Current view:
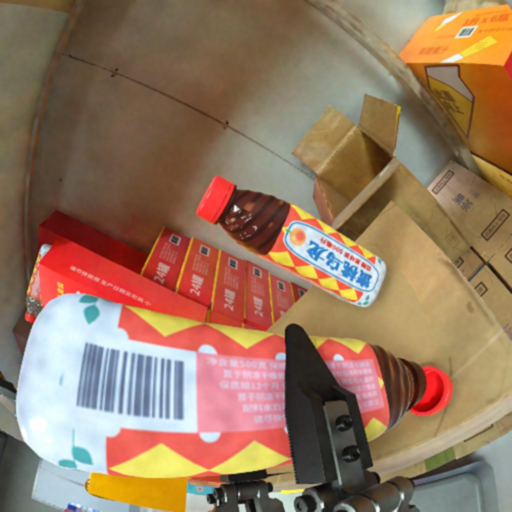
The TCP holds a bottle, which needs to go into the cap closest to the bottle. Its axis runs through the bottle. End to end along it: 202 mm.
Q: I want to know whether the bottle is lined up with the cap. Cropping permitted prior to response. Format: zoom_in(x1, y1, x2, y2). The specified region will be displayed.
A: zoom_in(260, 220, 490, 450)
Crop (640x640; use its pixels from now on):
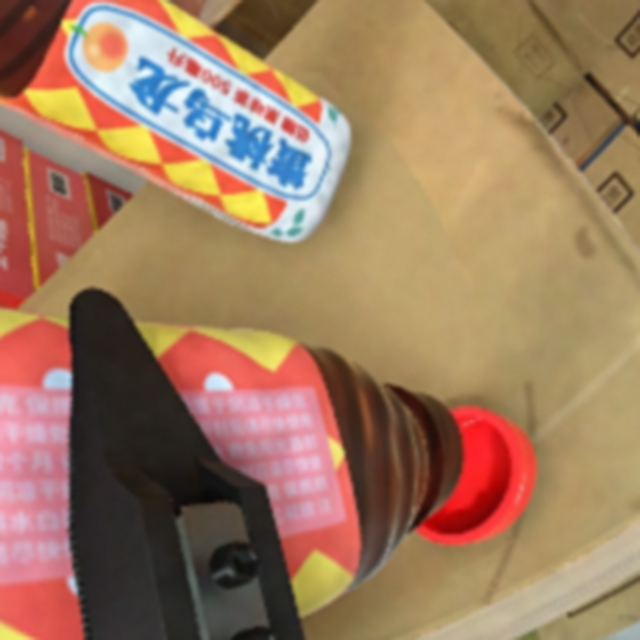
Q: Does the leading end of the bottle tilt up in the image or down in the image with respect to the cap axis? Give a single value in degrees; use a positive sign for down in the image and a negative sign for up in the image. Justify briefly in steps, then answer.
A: Leading end at (406, 456)
50 mm back along its center line: (277, 483)
If it were straight, that would be at (290, 434)
The difference has a component of 50.9 px down in the image
At about 4.87 px/mm, that's 50.9 / 4.87 = 10.5 mm
Its back end leans asin(10.5 / 50) = 12° that way, so its leading end points up in the image
Answer: -12
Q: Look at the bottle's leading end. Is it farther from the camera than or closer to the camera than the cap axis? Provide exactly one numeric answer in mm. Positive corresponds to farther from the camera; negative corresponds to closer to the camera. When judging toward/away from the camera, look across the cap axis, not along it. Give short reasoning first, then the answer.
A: Leading end at (406, 456), cap at (457, 475)
Gap along the axis ≈ 31.8 mm
Pushed straight in, it lands at (457, 465)
Its miss has a component of 2.2 px farther from the camera
Scale that way ≈ 2.99 px/mm
Offset = 2.2 / 2.99 = 0.7 mm
Answer: 0.7
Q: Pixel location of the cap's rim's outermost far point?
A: (407, 467)
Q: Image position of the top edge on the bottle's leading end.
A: (414, 390)
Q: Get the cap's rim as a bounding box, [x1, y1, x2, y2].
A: [405, 416, 511, 534]
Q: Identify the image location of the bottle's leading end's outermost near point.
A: (463, 465)
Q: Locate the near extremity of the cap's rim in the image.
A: (510, 482)
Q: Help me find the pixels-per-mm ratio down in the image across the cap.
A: 3.5
